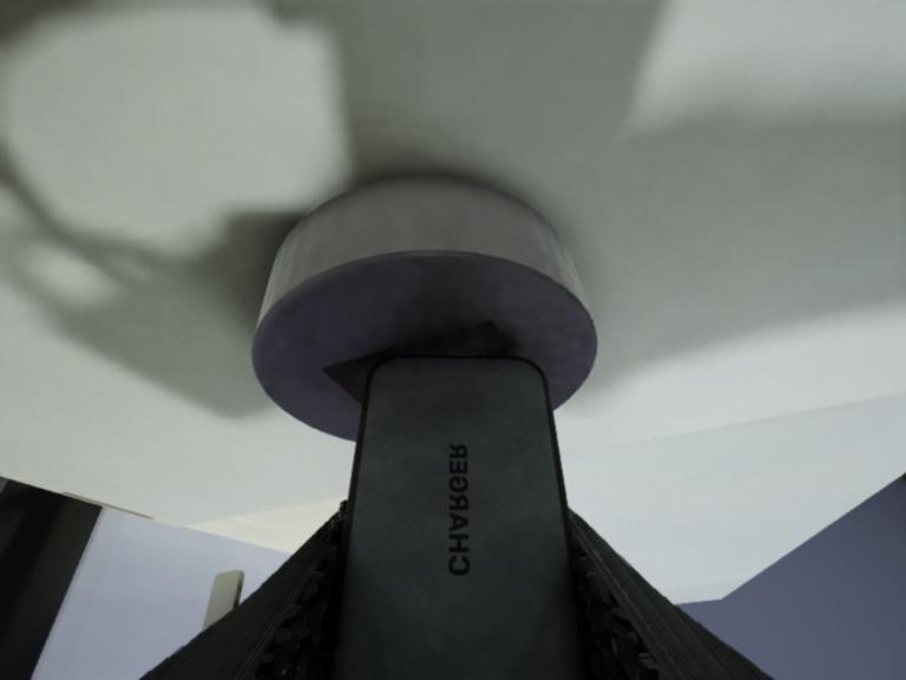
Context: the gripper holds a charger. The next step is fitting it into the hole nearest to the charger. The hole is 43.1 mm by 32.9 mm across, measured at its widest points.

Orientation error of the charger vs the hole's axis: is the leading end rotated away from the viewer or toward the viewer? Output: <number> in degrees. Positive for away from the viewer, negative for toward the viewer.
0

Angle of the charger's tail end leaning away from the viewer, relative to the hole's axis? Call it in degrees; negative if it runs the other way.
0

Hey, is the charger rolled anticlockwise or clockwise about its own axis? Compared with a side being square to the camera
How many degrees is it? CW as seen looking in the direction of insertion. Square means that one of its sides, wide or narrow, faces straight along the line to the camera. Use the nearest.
2 degrees clockwise

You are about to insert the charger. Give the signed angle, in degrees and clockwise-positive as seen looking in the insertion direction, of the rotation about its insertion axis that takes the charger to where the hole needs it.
-22°

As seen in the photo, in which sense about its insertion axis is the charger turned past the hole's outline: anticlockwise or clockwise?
clockwise

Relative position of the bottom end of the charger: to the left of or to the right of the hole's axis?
right

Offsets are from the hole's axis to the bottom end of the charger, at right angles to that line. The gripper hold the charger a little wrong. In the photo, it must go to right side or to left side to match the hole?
Left side

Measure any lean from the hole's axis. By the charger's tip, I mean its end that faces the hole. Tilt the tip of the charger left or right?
Left

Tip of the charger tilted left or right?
Right

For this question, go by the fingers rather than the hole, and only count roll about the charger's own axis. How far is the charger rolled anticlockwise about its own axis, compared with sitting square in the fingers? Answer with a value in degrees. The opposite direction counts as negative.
-2
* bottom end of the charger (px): (455, 386)
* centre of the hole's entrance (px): (429, 380)
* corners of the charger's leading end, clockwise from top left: (382, 351), (531, 353), (513, 415), (393, 413)
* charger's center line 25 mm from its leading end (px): (455, 485)
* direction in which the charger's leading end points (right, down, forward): [0.00, -0.79, 0.61]
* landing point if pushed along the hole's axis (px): (454, 378)
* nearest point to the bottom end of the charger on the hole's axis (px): (430, 388)
